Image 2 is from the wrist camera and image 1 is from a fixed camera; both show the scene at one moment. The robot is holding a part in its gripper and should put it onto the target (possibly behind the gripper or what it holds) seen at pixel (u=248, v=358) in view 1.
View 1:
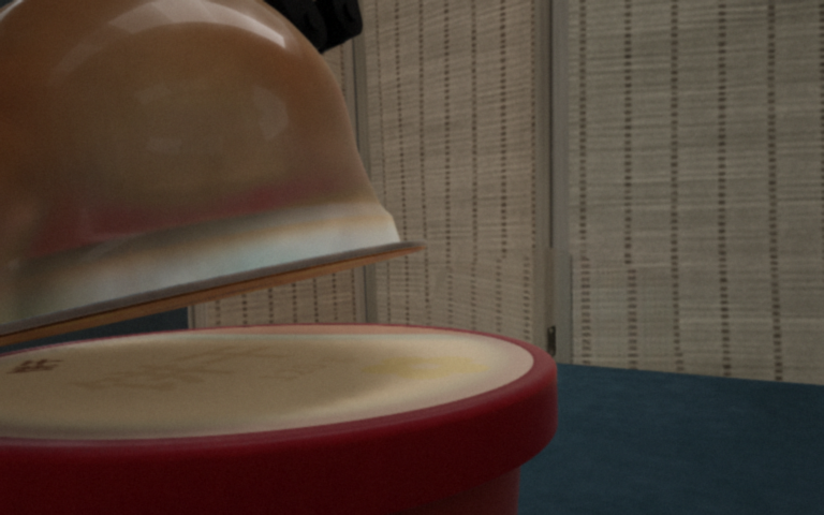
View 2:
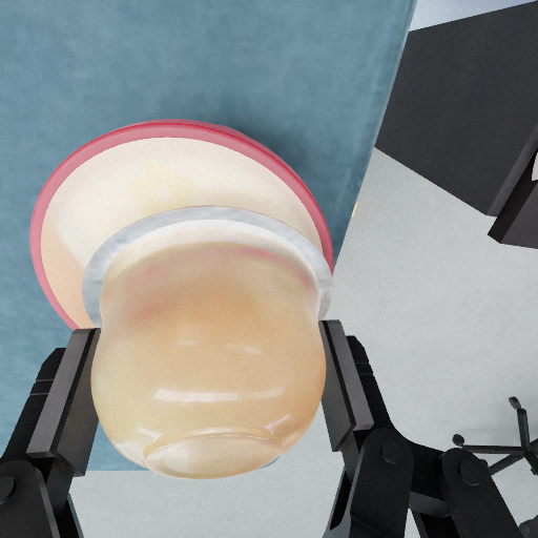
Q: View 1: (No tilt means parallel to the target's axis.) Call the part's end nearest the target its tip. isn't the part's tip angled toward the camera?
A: yes
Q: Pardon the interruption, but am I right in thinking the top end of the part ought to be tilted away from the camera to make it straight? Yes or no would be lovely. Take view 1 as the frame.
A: No
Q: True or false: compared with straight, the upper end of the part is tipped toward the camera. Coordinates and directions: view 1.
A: False
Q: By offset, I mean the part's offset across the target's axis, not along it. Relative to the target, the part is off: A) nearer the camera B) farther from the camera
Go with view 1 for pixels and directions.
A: A
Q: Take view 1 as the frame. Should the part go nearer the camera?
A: No
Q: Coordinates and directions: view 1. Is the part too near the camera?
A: Yes
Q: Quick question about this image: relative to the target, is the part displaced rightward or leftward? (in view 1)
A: It's displaced leftward.
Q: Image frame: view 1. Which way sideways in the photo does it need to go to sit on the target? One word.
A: right
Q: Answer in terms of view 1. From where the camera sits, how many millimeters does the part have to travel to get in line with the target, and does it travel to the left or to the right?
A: 13.2 mm, to the right
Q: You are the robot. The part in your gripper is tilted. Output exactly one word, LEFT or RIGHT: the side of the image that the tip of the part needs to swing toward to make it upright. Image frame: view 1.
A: LEFT
